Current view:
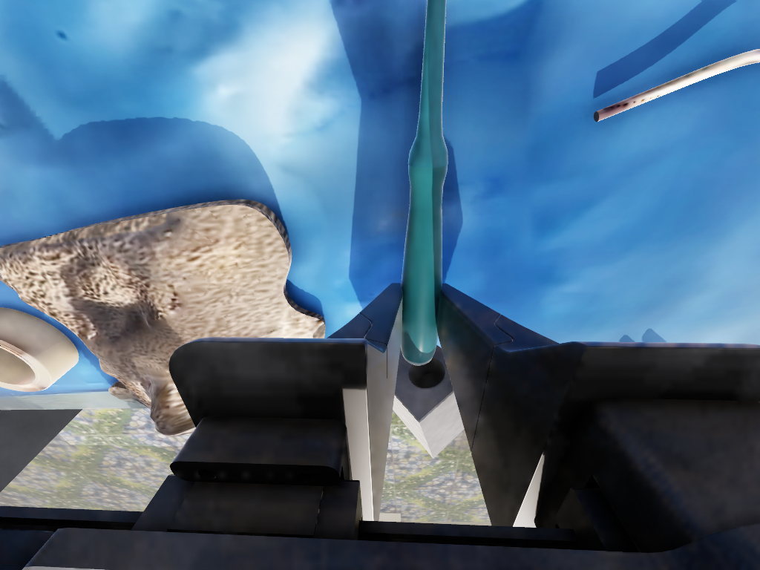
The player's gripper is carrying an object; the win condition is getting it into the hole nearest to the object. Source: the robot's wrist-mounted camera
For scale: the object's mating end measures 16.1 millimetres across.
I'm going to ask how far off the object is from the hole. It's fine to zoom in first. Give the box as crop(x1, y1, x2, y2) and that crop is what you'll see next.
crop(300, 190, 510, 400)
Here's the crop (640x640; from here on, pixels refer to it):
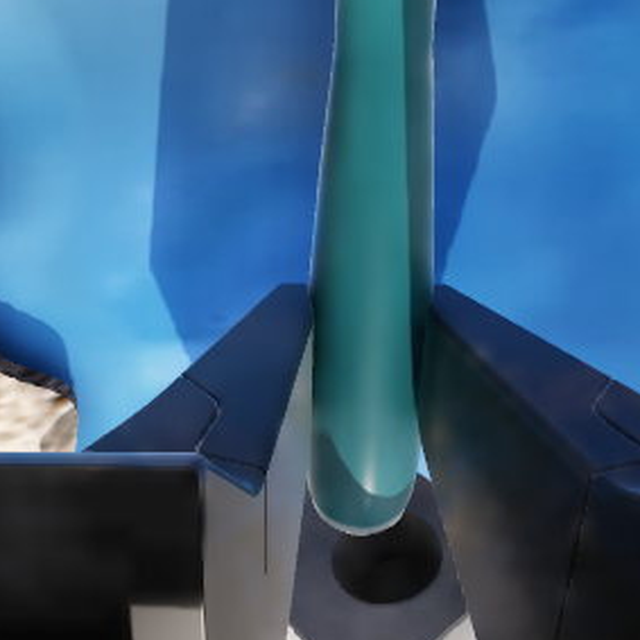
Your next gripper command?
Swing the object's back end 13.9° left and 3.1° away from the camera, pivoting on its leading end. Move the object 2 mm right. Then push it straight in.
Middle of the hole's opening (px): x=385, y=555
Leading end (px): x=358, y=505
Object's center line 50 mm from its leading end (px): x=374, y=211
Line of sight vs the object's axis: 40.7°
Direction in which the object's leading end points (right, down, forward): [0.04, 0.82, 0.57]
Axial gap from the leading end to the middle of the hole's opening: 12 mm
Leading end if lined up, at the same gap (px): x=369, y=502
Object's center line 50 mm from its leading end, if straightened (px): x=266, y=221
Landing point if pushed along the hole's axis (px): x=375, y=558
